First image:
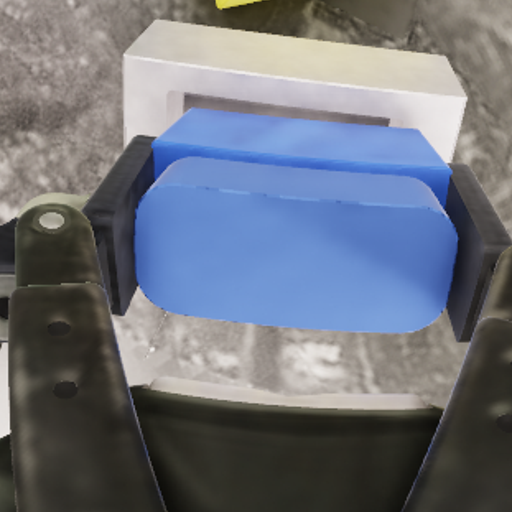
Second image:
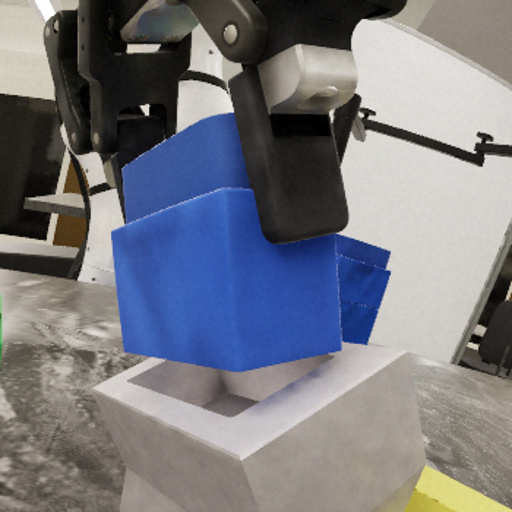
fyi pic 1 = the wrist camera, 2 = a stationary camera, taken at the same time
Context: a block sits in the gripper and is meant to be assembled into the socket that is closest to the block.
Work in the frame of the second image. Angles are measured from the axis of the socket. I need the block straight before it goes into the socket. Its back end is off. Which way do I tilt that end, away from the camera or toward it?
Toward the camera.

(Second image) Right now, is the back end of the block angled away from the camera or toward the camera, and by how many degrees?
Away from the camera, 7 degrees

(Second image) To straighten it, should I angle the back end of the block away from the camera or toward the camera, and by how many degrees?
Toward the camera, 7 degrees

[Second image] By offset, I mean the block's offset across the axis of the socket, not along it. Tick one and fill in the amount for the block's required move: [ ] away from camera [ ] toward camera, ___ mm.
Away from camera, 6 mm

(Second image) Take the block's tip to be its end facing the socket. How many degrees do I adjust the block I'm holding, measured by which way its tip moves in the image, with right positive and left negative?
14°

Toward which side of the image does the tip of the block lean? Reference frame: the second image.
Left

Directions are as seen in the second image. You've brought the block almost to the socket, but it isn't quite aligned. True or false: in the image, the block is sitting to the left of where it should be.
False

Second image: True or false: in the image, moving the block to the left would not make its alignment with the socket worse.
True
